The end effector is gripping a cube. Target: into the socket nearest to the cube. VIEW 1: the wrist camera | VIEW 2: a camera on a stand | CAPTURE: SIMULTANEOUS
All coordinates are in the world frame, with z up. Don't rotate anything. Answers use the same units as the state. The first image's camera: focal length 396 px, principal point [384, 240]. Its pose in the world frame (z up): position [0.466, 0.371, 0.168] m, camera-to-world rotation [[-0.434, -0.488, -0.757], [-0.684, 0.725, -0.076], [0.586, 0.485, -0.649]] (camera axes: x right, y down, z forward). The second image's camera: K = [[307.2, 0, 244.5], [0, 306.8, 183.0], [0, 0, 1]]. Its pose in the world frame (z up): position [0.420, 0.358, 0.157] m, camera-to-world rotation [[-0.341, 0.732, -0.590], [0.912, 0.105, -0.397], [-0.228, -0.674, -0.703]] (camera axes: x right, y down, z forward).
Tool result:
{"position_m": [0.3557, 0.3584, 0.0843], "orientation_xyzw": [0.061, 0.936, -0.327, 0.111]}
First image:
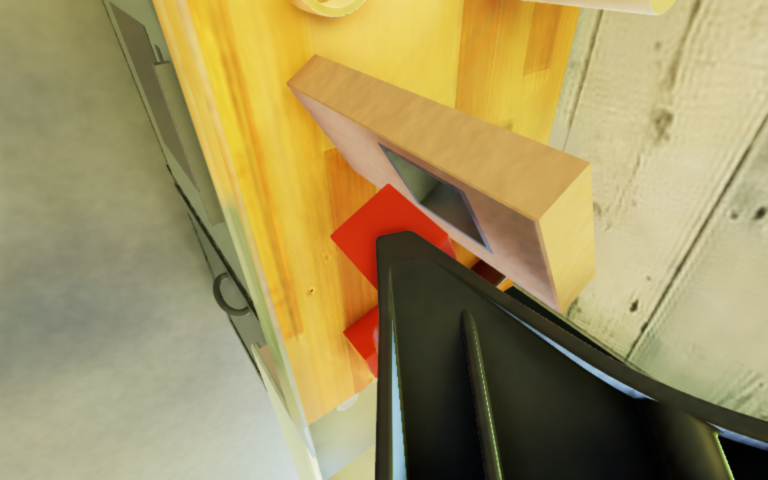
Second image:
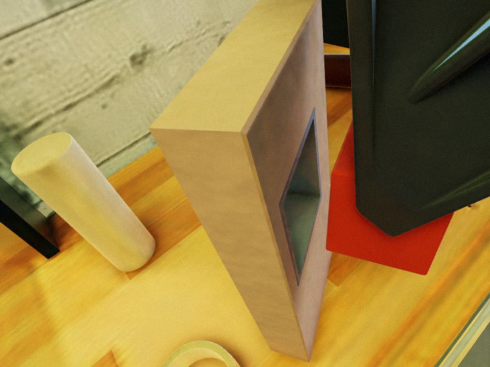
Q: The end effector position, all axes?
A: [0.3557, 0.3584, 0.0843]
